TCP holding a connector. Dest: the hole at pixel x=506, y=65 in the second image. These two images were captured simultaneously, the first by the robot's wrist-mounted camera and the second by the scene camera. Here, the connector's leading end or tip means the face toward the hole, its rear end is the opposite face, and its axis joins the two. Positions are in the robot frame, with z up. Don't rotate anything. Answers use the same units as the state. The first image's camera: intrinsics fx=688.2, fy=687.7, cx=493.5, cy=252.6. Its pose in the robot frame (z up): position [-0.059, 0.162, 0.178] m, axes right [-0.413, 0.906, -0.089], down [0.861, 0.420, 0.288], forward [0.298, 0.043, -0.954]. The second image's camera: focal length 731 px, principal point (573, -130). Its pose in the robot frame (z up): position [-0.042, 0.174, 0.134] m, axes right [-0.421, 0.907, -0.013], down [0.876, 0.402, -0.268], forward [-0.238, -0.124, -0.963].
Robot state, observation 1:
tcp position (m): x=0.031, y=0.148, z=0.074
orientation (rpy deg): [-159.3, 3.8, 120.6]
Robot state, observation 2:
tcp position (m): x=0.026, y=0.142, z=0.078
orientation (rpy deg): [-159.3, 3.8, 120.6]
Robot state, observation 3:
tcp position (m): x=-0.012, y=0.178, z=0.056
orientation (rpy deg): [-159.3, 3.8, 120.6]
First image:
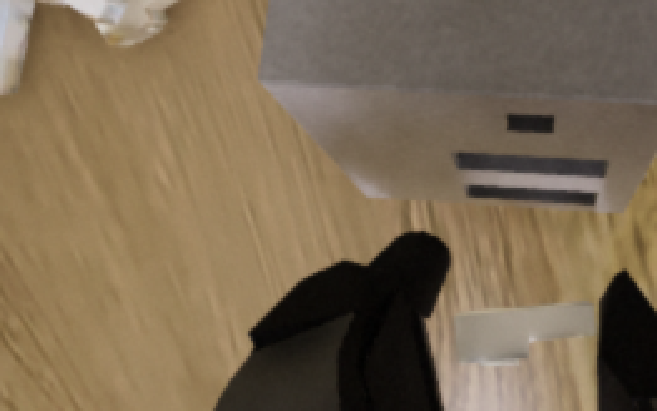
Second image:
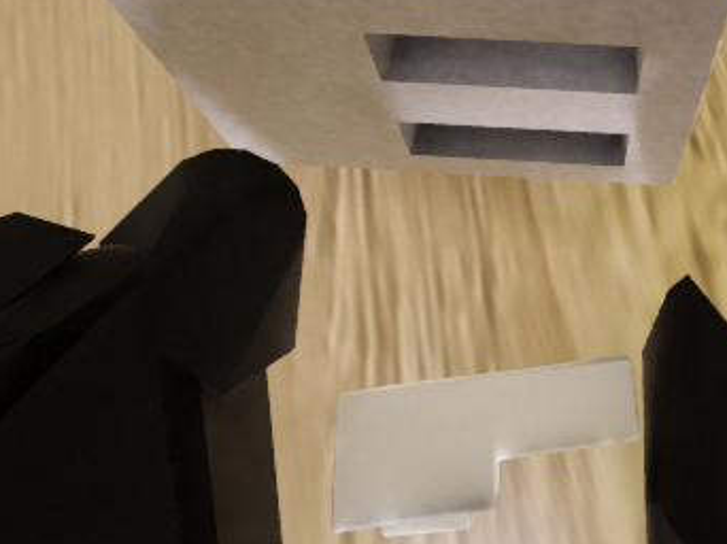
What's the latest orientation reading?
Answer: [-159.3, 3.8, 120.6]
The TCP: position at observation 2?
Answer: x=0.026, y=0.142, z=0.078
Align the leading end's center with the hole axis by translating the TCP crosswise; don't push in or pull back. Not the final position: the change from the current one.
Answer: x=-0.006, y=-0.003, z=0.014
